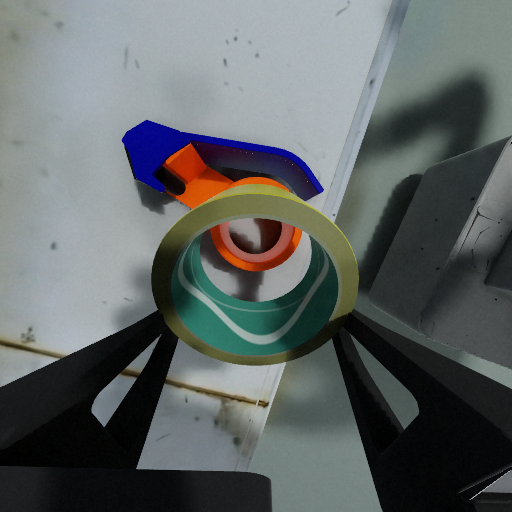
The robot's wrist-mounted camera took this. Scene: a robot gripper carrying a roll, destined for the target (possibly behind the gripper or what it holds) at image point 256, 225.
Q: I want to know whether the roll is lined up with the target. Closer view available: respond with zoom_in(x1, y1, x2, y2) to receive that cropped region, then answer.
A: zoom_in(60, 110, 350, 400)
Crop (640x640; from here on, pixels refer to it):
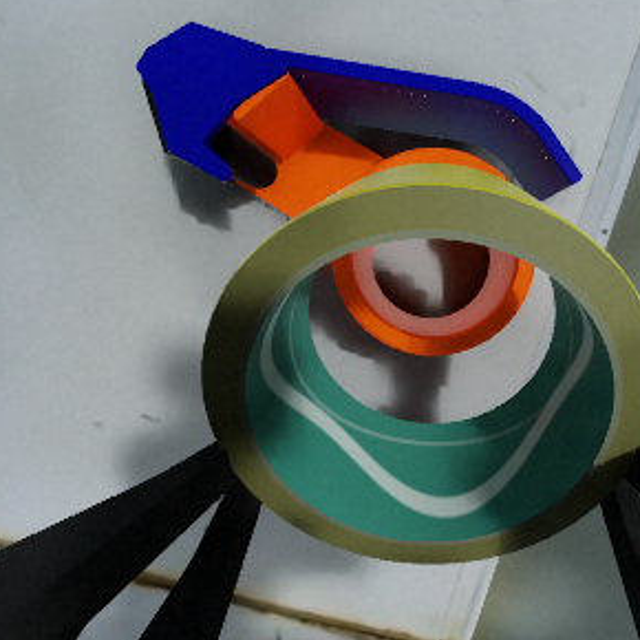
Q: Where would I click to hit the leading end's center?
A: [431, 325]
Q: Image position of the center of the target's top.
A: [434, 254]
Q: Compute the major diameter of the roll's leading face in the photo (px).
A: 307 px
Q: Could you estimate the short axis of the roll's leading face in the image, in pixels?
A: 280 px
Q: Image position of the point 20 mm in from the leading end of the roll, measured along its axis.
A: [430, 357]
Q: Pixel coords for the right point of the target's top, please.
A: [536, 254]
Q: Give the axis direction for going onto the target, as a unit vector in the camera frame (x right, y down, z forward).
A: [-0.03, -0.12, 0.99]
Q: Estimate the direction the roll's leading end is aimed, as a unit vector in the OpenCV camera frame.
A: [0.01, -0.42, 0.91]
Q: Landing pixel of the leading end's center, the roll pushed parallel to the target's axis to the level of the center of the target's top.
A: [430, 317]
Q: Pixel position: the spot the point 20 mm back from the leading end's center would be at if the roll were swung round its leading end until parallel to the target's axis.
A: [433, 335]
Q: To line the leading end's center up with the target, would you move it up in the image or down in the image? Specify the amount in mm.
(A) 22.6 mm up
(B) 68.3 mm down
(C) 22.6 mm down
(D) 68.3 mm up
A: A
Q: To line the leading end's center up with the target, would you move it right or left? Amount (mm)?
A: right, 1.6 mm
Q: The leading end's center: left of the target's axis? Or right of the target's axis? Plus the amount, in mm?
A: left, 1.6 mm
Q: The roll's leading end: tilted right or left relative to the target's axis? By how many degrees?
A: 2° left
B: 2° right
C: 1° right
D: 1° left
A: B
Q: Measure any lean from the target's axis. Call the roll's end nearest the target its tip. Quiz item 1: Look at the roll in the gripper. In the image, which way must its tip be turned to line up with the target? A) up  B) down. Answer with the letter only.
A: B
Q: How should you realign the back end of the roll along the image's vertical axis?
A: Tilt it up
